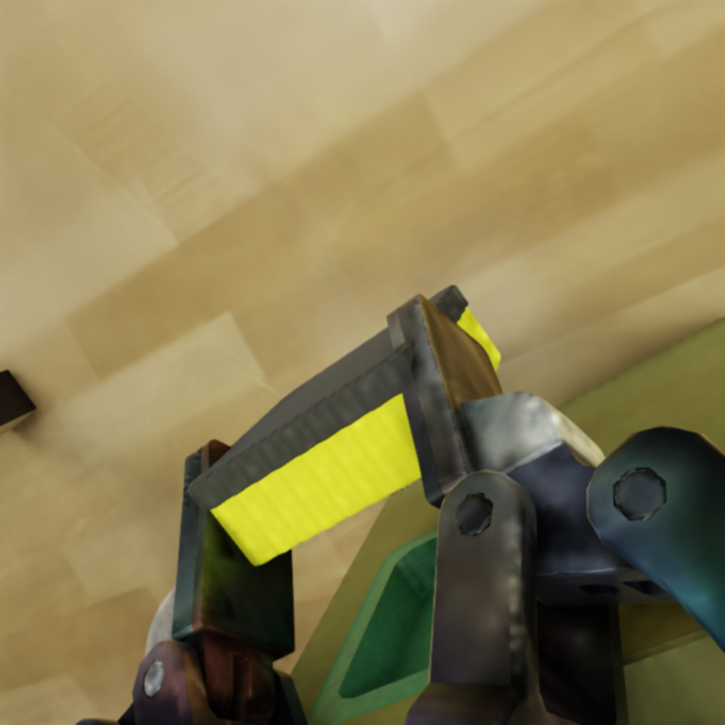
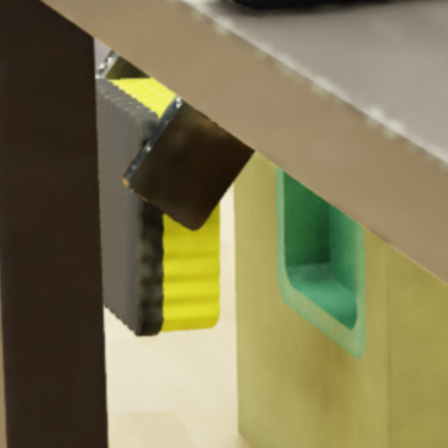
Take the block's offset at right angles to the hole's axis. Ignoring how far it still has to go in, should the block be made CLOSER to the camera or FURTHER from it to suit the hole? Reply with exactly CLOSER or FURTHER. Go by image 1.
FURTHER
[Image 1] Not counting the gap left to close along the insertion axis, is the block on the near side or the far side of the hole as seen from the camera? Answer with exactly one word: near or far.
near
